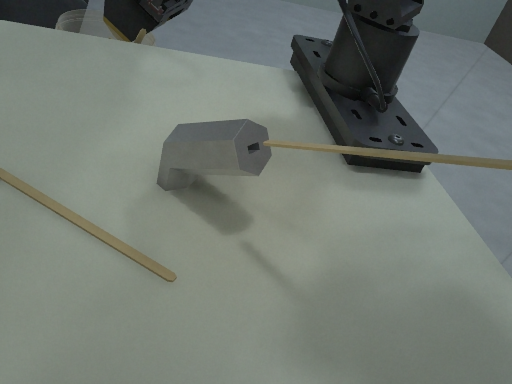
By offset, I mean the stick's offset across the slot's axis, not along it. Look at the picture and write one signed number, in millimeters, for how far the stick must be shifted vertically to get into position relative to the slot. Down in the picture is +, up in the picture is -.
+2.4 mm
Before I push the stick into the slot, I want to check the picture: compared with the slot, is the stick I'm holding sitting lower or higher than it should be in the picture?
higher
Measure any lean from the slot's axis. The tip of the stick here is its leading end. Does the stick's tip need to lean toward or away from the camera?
It needs to lean toward the camera.
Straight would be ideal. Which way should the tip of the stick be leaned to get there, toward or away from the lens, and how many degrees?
Toward the lens, 5.0°
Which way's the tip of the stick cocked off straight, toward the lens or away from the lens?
Away
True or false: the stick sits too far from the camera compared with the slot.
False
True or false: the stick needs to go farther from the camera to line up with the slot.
True
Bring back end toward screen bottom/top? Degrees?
Toward screen top, 4.9°
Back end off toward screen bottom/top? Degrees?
Toward screen bottom, 4.9°
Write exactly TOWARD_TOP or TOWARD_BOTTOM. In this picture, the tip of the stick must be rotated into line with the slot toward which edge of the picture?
TOWARD_BOTTOM
